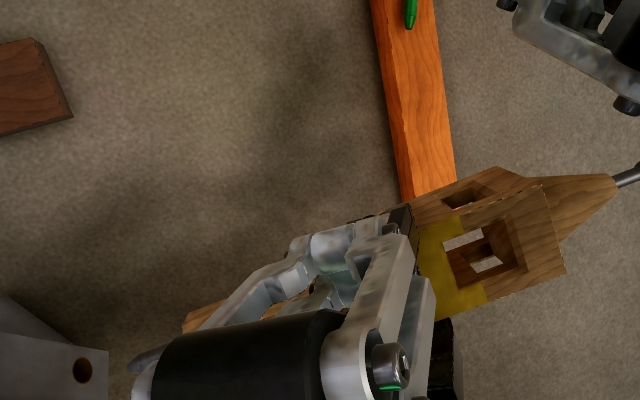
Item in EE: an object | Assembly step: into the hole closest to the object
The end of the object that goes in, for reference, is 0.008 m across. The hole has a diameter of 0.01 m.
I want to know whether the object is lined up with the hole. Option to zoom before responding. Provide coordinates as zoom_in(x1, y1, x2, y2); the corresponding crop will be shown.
zoom_in(10, 270, 140, 400)
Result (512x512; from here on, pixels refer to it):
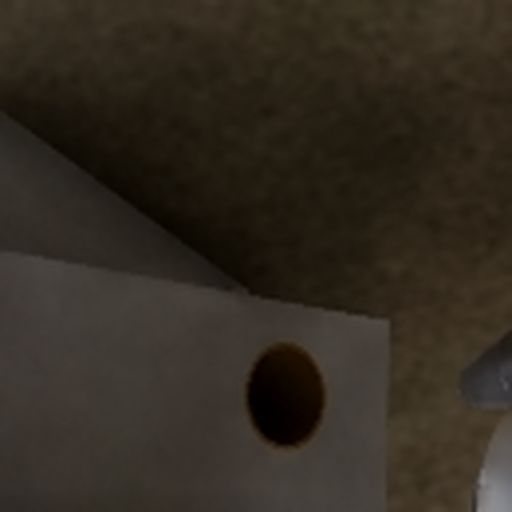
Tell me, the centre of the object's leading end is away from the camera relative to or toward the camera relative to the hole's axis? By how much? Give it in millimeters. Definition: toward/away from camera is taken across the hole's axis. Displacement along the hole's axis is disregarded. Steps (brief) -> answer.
Leading end at x=469, y=386, hole at x=286, y=396
Gap along the axis ≈ 23.9 mm
Pushed straight in, it lands at x=271, y=456
Its miss has a component of 26.9 px toward the camera
Scale that way ≈ 7.66 px/mm
Offset = 26.9 / 7.66 = 3.5 mm
Answer: toward, 3.5 mm
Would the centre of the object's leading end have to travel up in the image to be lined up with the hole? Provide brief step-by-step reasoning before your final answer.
Leading end at x=469, y=386, hole at x=286, y=396
Gap along the axis ≈ 23.9 mm
Pushed straight in, it lands at x=271, y=456
Its miss has a component of 52.3 px down in the image
Scale that way ≈ 9.82 px/mm
Offset = 52.3 / 9.82 = 5.3 mm
Answer: yes
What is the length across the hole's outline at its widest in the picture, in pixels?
98 px
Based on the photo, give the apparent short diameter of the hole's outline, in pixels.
73 px
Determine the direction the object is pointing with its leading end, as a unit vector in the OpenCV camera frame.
[-0.92, 0.37, 0.08]
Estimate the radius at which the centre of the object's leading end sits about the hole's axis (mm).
6.4 mm
